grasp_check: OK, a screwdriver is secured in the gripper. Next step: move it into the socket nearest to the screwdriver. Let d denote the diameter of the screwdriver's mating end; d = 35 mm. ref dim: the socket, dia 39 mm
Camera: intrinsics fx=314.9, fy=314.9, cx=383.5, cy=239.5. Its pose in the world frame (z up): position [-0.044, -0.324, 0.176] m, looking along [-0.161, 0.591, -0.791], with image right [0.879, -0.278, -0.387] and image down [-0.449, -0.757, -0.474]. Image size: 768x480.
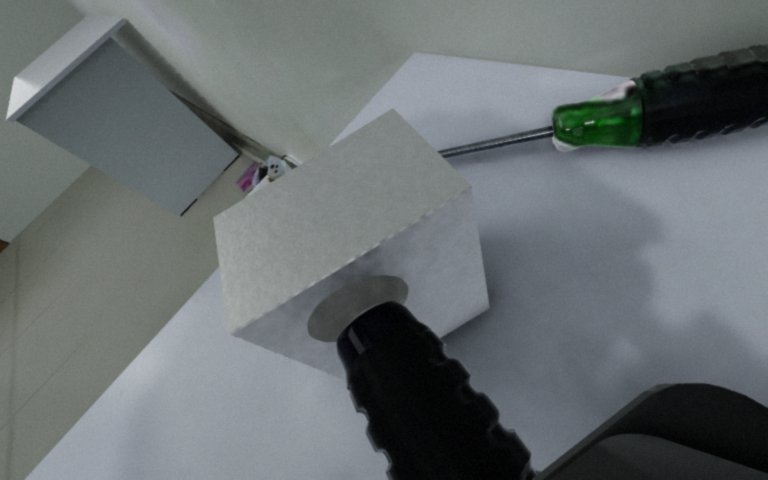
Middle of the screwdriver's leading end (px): (364, 318)
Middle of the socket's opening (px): (360, 311)
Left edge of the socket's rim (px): (309, 335)
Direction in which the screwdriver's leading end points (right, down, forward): [-0.55, -0.68, 0.48]
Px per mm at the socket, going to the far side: 1.3
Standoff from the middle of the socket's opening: 5.0 mm
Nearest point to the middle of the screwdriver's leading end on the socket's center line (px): (365, 322)
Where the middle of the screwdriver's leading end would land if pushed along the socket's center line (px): (359, 306)
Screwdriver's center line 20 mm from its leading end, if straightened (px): (389, 372)

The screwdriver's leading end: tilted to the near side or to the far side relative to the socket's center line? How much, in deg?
7° to the near side

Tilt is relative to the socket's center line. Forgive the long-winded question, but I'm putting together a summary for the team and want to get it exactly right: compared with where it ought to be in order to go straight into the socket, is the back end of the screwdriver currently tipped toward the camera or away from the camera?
Away

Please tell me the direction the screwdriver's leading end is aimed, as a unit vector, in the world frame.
[-0.25, 0.95, 0.16]

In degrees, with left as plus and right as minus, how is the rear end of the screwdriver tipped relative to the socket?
-8°

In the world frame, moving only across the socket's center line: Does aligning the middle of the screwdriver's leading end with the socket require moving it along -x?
Yes

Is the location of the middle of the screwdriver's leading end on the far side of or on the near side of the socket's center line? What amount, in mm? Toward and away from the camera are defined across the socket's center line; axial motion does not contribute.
3.5 mm to the near side

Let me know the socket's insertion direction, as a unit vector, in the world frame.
[-0.15, 0.99, 0.00]
